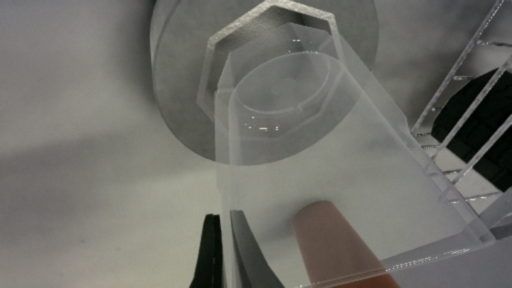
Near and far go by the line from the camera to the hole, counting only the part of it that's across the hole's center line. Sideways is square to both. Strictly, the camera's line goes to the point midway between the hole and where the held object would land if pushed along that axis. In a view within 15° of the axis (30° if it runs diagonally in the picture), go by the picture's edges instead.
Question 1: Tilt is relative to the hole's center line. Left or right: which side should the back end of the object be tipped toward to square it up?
Right

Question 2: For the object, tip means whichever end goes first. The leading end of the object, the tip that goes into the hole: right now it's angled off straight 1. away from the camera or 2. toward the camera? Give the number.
2

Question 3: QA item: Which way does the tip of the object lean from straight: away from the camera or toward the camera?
The tip leans 13° toward the camera.

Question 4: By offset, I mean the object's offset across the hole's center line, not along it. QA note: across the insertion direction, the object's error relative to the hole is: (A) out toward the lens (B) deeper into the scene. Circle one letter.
A

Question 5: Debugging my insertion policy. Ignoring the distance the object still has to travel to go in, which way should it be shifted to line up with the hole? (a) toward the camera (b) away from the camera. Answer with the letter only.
b

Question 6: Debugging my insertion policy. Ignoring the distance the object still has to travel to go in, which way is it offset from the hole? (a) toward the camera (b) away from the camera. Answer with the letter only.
a
